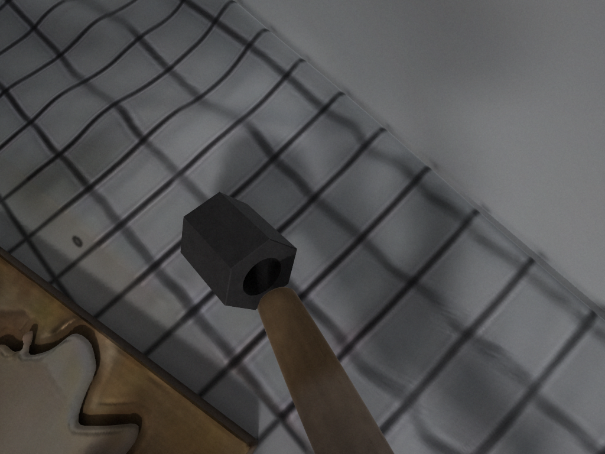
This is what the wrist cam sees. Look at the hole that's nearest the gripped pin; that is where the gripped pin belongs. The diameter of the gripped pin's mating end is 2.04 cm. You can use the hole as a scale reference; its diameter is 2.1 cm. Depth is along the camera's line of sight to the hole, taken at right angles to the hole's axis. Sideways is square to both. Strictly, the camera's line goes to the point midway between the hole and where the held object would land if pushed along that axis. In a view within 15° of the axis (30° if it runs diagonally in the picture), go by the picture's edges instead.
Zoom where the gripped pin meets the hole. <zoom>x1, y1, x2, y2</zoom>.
<zoom>160, 160, 420, 420</zoom>
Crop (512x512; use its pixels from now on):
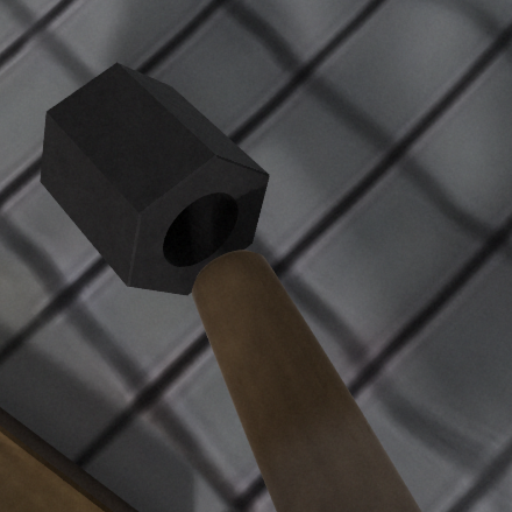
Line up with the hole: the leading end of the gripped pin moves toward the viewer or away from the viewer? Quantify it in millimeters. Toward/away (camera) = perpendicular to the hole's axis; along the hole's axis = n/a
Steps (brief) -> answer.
Leading end at (224, 268), hole at (201, 230)
Gap along the axis ≈ 11.7 mm
Pushed straight in, it lands at (195, 237)
Its miss has a component of 0.5 px away from the viewer
Scale that way ≈ 2.49 px/mm
Offset = 0.5 / 2.49 = 0.2 mm
So: toward, 0.2 mm
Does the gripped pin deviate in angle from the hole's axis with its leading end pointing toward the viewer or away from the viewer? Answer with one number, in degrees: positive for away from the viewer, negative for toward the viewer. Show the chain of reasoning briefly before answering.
If it were straight, the gripped pin would be seen about 58° from end-on
It's seen about 61° from end-on
Its tail end leans 61 - 58 = 3° away from the viewer, so its leading end points toward the viewer
So: -3
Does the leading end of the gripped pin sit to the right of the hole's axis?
no
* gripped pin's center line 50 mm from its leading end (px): (326, 473)
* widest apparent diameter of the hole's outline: 92 px
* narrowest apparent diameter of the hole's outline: 52 px
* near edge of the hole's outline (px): (182, 210)
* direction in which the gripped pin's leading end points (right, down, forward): [-0.43, -0.70, 0.57]
